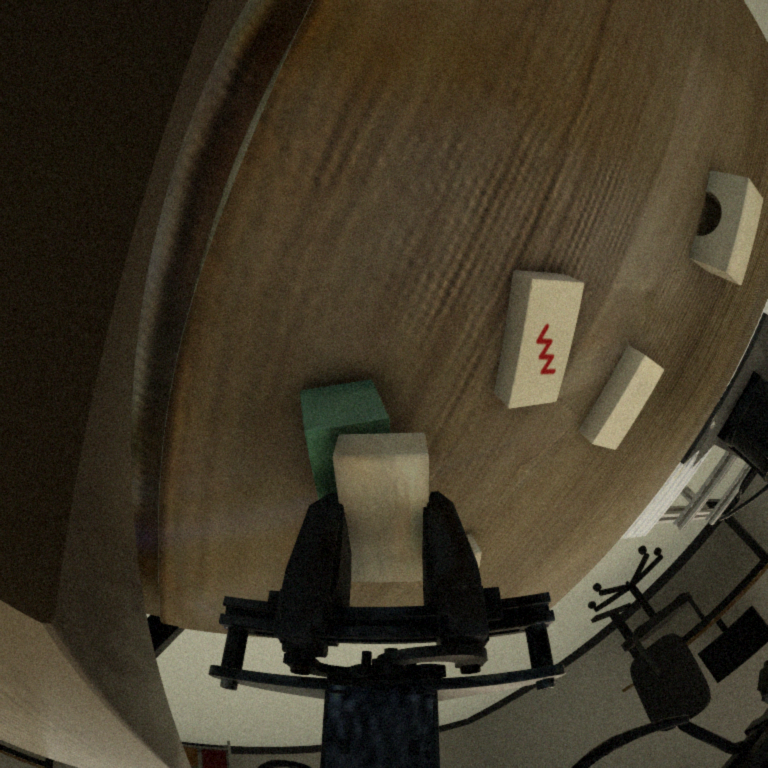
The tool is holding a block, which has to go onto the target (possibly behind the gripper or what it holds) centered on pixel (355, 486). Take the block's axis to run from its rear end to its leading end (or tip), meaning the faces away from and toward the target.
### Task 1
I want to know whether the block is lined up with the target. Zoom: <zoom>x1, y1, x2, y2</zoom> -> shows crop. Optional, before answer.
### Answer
<zoom>220, 330, 470, 580</zoom>
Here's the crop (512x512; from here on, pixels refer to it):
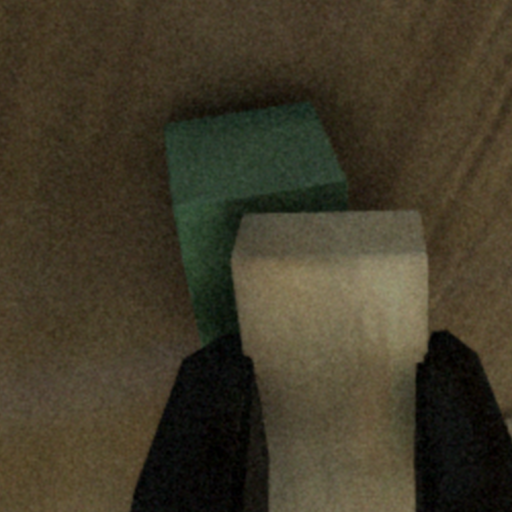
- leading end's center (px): (340, 353)
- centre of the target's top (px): (276, 321)
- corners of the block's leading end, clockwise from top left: (241, 212), (423, 206), (420, 462), (274, 465)
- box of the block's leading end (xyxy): [241, 206, 423, 465]
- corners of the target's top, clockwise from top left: (171, 208), (350, 178), (357, 403), (219, 430)
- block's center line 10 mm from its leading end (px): (339, 388)
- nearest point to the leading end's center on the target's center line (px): (287, 362)
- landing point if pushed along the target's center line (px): (326, 313)

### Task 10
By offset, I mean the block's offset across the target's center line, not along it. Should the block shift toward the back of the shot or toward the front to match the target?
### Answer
Toward the front

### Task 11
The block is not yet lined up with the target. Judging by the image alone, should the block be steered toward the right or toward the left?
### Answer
Toward the left

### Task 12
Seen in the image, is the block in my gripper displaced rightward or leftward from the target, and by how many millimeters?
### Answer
Rightward, 9.7 mm

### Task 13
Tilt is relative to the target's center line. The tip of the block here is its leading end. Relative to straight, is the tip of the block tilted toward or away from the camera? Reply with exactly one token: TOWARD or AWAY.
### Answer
AWAY

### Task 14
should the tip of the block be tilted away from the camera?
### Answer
no

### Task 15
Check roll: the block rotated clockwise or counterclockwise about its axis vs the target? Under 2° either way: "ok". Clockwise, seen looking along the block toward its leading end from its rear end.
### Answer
ok

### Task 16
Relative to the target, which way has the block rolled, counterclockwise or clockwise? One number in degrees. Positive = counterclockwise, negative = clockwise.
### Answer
0

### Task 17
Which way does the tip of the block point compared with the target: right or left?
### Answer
Right

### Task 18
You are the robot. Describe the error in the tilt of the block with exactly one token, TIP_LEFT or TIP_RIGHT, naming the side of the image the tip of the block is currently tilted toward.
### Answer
TIP_RIGHT

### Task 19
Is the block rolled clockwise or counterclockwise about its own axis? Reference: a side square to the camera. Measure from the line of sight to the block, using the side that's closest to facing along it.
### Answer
counterclockwise
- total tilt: 18°
